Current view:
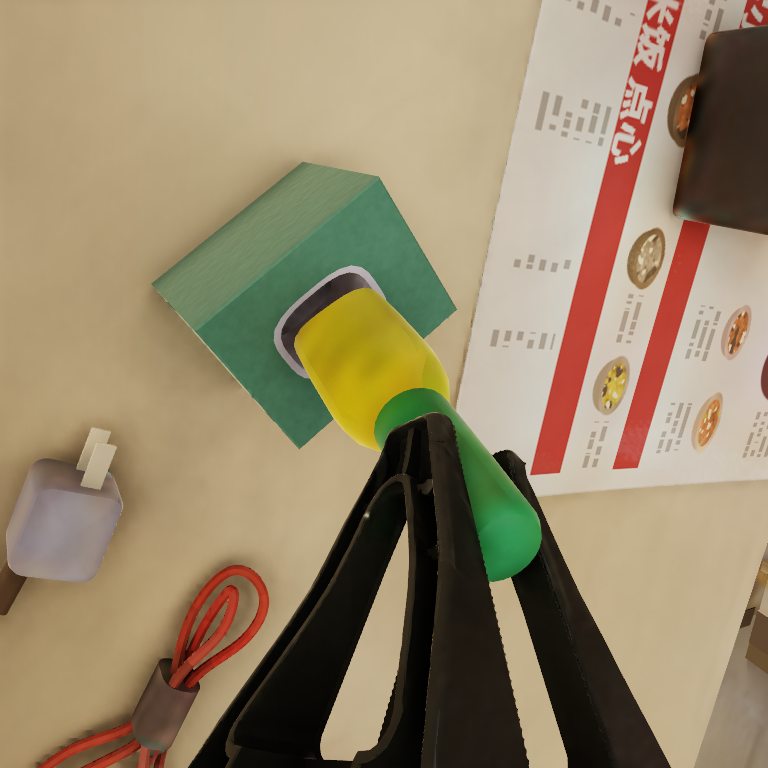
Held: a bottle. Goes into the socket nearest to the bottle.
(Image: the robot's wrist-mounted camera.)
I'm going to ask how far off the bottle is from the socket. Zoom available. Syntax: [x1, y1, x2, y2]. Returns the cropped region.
[200, 170, 480, 450]
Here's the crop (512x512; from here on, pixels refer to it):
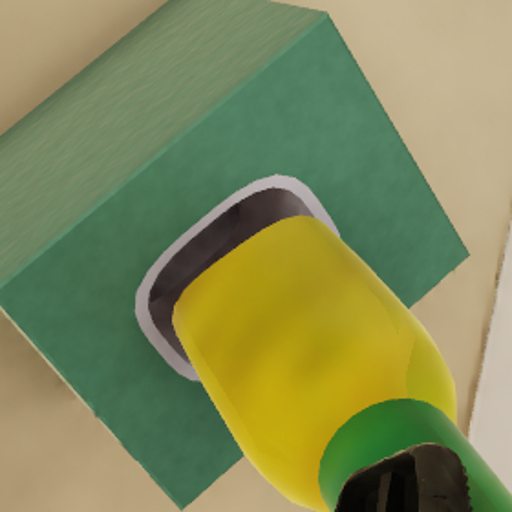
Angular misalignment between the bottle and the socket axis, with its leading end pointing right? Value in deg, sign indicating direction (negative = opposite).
+8
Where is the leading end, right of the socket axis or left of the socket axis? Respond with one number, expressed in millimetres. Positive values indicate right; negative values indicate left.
-0.4
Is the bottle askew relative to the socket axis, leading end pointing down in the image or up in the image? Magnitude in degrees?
6° up
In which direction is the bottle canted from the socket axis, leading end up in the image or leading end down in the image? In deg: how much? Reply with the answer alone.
6° up
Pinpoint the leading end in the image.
(261, 293)
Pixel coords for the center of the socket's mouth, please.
(242, 279)
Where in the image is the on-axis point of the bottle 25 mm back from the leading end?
(311, 360)
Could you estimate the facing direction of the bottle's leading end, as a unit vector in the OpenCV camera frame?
[-0.33, -0.44, 0.84]
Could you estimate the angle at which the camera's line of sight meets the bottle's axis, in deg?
28
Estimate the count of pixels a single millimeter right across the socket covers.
5.7
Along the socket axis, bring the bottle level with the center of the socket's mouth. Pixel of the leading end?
(240, 279)
